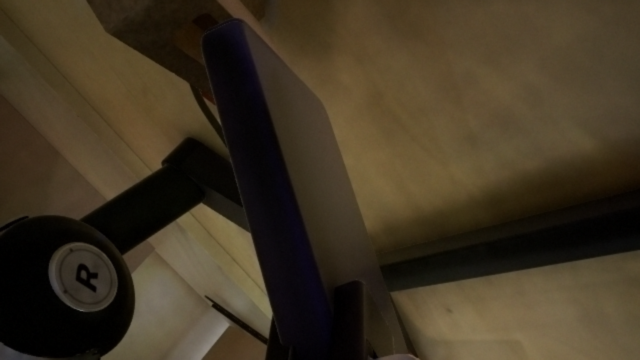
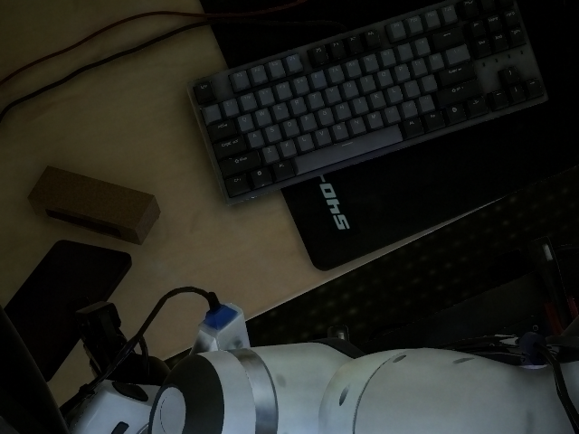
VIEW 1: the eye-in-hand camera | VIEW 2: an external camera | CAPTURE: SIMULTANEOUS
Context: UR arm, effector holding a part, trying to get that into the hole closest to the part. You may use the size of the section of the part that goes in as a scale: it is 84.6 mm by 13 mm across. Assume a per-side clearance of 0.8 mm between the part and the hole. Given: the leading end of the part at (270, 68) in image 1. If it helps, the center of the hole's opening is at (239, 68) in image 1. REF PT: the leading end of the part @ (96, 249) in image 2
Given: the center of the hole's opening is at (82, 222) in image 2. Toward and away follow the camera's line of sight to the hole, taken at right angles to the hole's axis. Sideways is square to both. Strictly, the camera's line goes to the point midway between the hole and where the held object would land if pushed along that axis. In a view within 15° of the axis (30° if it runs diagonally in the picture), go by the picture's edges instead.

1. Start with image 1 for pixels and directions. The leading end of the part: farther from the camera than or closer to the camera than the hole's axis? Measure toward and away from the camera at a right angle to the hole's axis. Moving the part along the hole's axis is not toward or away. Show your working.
Image 1: leading end at (270, 68), hole at (239, 68)
Image 2: leading end at (96, 249), hole at (82, 222)
Let g be the gap along the axis, d the offset away from image 1's camera, and s the offset to the right in image 1
s ≈ 8.9 mm
In image 1 it looks 5.6 mm out along the axis: 0.9 g + 0.44 d - 0.01 s = 5.6
In image 2 it looks 25.1 mm across the axis (right is positive): -0.91 d + 0.42 s = 25.1
Solving: g = 17.8 mm, d = -23.5 mm
So: closer
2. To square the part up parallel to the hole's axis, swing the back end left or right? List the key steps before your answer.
Leading end at (270, 68)
50 mm back along its center line: (316, 213)
If it were straight, that would be at (357, 193)
The difference has a component of 44.9 px left
At about 3.31 px/mm, that's 44.9 / 3.31 = 13.6 mm
Its back end leans asin(13.6 / 50) = 16° that way, so its leading end points right
So: right
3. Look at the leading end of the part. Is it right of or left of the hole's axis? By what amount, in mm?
right, 8.9 mm
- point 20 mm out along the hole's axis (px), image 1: (267, 110)
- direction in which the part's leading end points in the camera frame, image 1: [-0.30, -0.92, 0.25]
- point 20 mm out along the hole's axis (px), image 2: (73, 238)
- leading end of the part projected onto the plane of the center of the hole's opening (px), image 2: (105, 235)
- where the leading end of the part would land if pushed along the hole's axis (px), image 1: (241, 26)
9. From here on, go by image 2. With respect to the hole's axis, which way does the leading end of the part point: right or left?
right
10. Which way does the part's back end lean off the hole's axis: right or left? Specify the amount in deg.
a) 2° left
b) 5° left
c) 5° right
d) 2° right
b
